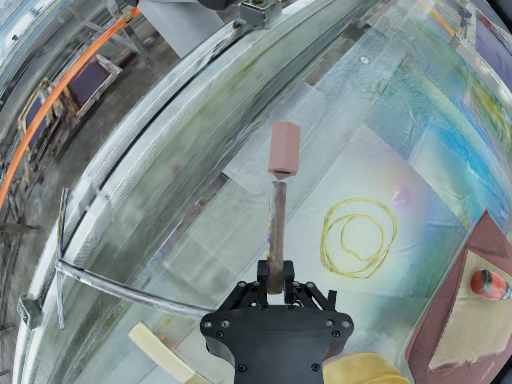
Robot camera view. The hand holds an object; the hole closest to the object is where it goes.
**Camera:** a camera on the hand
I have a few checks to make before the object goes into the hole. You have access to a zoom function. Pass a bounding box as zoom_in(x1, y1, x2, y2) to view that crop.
zoom_in(230, 130, 330, 230)
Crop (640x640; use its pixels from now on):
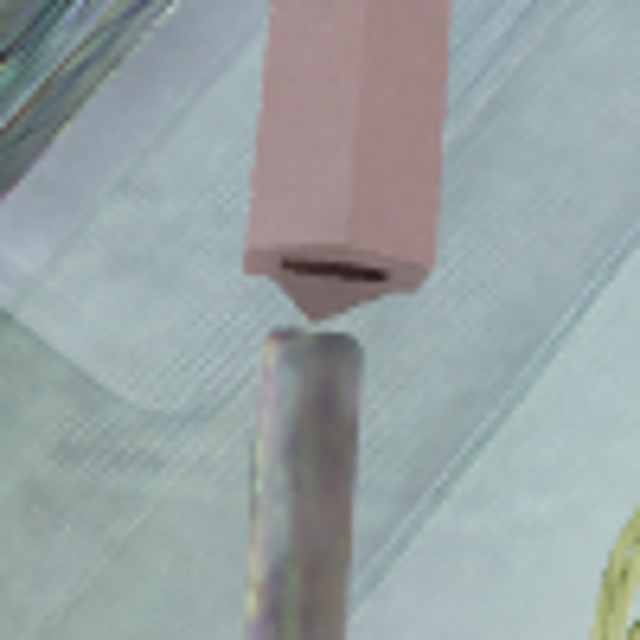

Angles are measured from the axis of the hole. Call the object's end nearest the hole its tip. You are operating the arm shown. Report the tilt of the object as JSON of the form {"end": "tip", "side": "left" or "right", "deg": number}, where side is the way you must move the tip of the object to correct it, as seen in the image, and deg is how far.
{"end": "tip", "side": "right", "deg": 4}

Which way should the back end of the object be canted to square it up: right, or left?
It should be canted left.

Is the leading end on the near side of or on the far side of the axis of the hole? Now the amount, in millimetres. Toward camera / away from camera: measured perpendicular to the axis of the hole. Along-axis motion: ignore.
Hard to tell from this view: probably between 0.0 mm and 14.0 mm to the far side. A closer look or another angle would help.
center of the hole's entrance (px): (335, 270)
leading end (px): (311, 332)
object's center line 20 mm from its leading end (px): (306, 492)
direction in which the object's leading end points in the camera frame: [0.04, -0.99, 0.13]

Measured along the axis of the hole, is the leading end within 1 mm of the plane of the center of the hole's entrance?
no
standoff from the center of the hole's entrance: 7.7 mm
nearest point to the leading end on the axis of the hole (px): (329, 330)
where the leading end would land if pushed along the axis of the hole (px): (317, 273)
